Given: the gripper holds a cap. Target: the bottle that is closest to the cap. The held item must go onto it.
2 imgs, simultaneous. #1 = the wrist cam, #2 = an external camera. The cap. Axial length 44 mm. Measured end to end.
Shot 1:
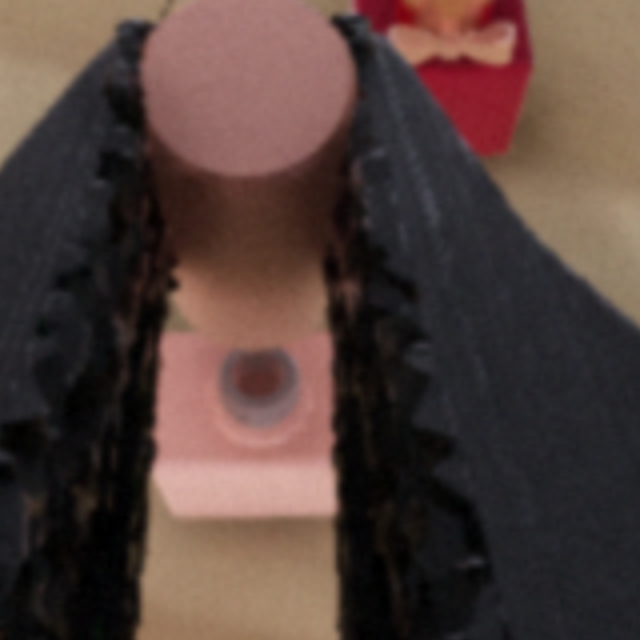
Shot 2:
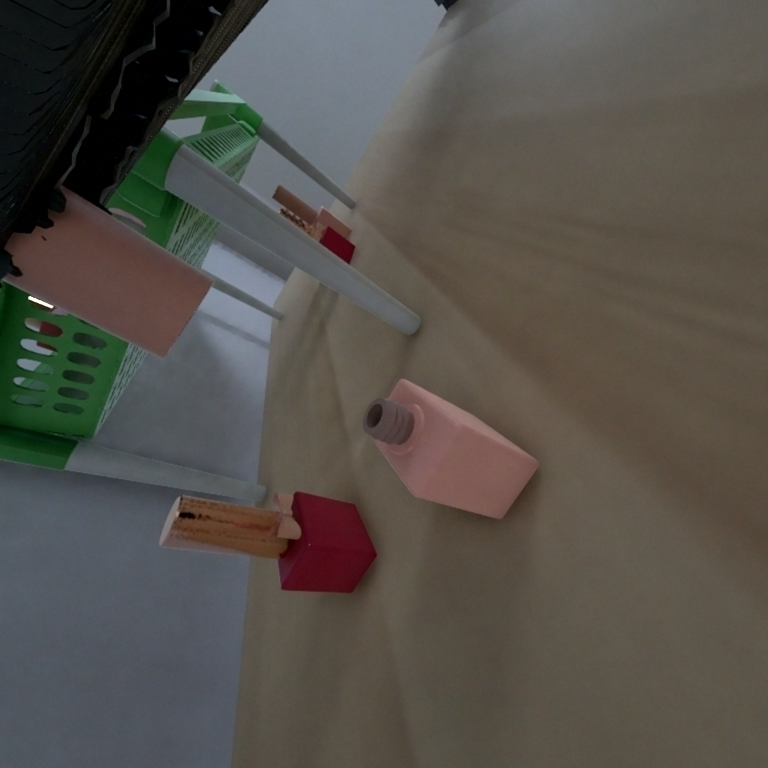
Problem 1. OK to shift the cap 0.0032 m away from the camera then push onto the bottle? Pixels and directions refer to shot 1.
No. Swing the cap's back end 6° away from the camera, pivoting on its leading end. Then make that move, and push it straight on.

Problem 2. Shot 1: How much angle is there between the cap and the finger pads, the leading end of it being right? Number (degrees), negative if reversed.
+1

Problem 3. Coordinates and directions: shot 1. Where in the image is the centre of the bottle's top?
[257, 374]

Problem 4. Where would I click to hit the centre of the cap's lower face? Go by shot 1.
[254, 268]

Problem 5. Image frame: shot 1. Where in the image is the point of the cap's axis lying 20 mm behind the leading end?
[251, 200]

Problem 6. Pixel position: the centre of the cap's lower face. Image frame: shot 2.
[189, 319]

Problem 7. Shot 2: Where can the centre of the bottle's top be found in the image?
[374, 415]

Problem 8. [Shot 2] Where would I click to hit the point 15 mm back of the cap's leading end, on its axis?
[93, 265]

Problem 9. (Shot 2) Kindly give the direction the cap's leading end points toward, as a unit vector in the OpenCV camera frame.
[0.71, 0.47, 0.52]

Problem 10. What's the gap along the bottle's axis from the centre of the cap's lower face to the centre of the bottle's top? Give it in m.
0.0456 m

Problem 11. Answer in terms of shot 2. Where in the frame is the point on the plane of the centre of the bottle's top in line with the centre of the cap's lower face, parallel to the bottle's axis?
[379, 404]

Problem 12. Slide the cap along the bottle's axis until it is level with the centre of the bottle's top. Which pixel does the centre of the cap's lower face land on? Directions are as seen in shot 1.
[265, 396]

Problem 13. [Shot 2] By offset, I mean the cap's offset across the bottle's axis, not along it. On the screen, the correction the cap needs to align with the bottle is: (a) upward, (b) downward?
(b) downward
